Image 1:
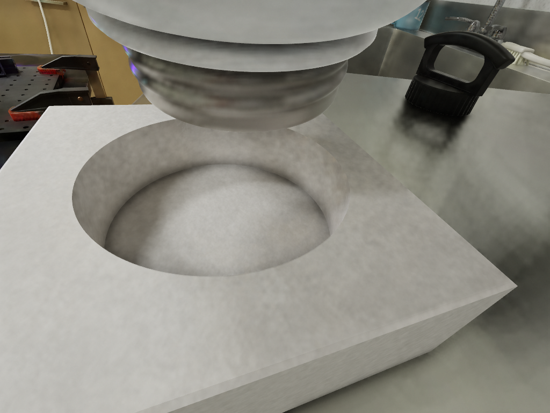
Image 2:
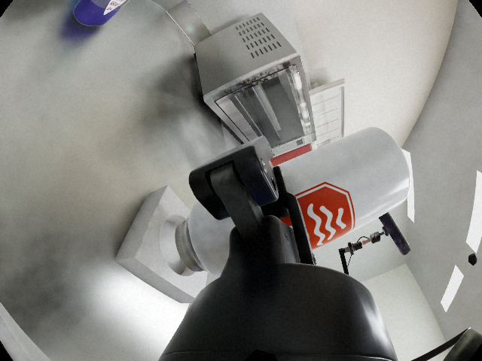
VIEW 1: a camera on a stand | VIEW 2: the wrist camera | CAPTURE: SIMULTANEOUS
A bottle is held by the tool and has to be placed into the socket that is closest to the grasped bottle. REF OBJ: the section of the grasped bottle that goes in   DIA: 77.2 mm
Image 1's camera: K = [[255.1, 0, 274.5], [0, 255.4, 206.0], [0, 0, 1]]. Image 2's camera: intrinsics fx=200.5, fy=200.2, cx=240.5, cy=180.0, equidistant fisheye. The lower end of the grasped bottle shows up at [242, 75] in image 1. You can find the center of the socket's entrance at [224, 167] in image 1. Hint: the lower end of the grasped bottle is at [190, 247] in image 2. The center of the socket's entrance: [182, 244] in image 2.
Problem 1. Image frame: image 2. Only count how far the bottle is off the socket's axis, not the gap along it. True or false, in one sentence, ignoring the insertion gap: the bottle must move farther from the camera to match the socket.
True, it must move farther from the camera.
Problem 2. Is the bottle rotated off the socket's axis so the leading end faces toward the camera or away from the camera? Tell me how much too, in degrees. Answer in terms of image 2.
toward, 10°
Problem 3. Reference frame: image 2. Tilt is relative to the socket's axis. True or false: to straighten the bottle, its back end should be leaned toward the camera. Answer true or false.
true
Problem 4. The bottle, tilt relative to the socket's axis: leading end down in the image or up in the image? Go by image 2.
down
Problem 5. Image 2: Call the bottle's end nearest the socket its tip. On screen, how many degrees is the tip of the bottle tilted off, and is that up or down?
4°, down
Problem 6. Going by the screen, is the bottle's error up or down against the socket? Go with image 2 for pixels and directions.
The error is down on the screen.
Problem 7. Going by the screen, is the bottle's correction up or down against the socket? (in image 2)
The correction is up on the screen.
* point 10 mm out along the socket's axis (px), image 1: [223, 137]
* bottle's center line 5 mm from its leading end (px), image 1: [242, 57]
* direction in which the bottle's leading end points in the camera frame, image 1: [-0.09, 0.62, 0.78]
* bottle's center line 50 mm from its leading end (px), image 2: [231, 232]
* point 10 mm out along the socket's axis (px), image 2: [188, 243]
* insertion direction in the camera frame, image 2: [-0.89, 0.35, 0.30]
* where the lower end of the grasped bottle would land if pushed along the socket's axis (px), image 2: [175, 250]
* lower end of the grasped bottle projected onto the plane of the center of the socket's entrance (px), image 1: [241, 143]
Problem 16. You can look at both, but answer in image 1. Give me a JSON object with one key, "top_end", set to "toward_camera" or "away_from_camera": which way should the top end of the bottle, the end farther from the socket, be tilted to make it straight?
{"top_end": "away_from_camera"}
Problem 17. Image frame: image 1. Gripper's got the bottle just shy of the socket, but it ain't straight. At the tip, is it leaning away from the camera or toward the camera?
Away
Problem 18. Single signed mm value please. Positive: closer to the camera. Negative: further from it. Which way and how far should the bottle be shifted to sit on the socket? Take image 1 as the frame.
16
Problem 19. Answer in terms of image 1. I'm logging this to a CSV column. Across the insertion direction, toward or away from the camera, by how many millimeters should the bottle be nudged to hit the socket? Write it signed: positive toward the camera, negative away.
16
